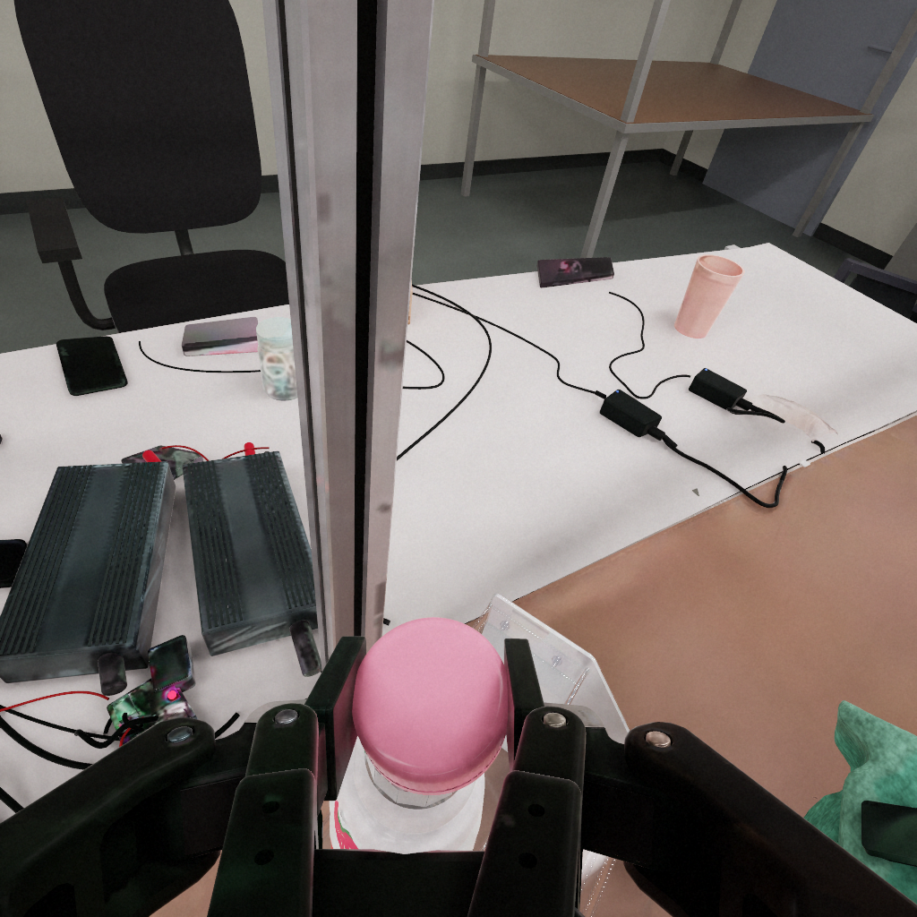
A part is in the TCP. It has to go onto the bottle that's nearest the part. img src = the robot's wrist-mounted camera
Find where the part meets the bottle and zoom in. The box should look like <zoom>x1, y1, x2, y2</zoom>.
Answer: <zoom>310, 557, 670, 917</zoom>
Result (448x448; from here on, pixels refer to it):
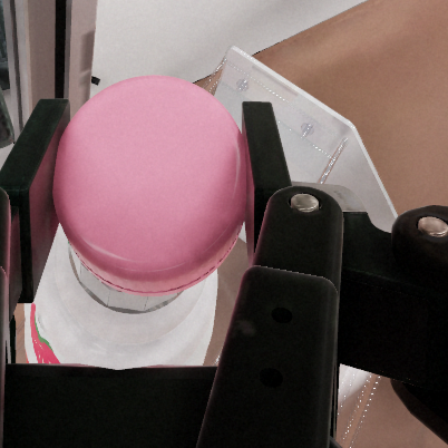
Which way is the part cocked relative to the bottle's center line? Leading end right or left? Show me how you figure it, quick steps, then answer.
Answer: Leading end at (154, 189)
10 mm back along its center line: (151, 175)
If it were straight, that would be at (158, 170)
The difference has a component of 5.7 px left
At about 4.87 px/mm, that's 5.7 / 4.87 = 1.2 mm
Its upper end leans asin(1.2 / 10) = 7° that way, so its leading end points right
Answer: right
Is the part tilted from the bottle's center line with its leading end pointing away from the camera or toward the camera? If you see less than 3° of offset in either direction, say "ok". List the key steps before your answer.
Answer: If it were straight, the part would be seen about 22° from end-on
It's seen about 16° from end-on
Its upper end leans 22 - 16 = 6° toward the camera, so its leading end points away from the camera
Answer: away
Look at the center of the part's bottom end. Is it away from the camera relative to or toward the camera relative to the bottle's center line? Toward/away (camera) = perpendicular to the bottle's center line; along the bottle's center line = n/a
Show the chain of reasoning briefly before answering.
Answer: Leading end at (154, 189), bottle at (139, 218)
Gap along the axis ≈ 29.2 mm
Pushed straight on, it lands at (143, 236)
Its miss has a component of 16.9 px toward the camera
Scale that way ≈ 4.28 px/mm
Offset = 16.9 / 4.28 = 3.9 mm
Answer: toward
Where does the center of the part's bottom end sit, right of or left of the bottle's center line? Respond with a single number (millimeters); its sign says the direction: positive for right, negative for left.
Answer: +1.8
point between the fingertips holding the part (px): (156, 139)
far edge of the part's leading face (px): (172, 101)
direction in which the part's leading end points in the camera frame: [0.01, 0.64, 0.77]
